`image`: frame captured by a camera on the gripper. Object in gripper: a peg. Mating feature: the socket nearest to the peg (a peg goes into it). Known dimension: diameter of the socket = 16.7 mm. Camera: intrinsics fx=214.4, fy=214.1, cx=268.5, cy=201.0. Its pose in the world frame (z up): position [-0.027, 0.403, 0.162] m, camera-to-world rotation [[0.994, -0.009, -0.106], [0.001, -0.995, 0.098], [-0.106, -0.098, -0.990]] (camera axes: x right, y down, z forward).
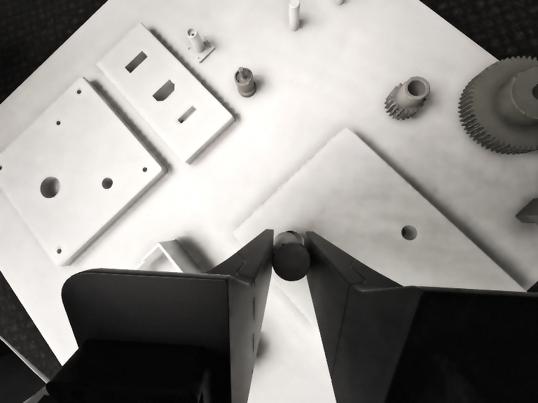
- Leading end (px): (285, 244)
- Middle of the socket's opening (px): (290, 243)
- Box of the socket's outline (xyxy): [278, 230, 304, 256]
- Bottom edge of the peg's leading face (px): (285, 257)
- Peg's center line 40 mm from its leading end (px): (289, 257)
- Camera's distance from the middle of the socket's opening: 14.3 cm
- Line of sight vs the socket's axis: 6°
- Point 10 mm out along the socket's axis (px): (290, 245)
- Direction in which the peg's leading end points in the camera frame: [0.03, 0.06, 1.00]
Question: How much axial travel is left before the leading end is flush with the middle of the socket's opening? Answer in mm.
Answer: Hard to tell when looking along the axis: roughly 0 to 15 mm. A look from the side would help.
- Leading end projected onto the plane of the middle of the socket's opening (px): (285, 244)
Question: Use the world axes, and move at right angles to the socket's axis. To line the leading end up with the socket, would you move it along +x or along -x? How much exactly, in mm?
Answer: +x, 3.4 mm
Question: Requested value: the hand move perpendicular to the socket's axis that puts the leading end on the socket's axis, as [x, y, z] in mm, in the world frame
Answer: [3.4, 0.2, 0.0]
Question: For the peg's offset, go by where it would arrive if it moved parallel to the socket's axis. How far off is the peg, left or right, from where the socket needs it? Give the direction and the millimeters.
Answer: 3.4 mm left
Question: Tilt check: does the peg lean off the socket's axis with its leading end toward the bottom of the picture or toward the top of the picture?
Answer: Up
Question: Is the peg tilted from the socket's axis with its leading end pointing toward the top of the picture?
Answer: Yes
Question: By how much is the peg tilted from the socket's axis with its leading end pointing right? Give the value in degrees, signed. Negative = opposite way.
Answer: -4
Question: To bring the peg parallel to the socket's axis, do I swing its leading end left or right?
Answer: Right
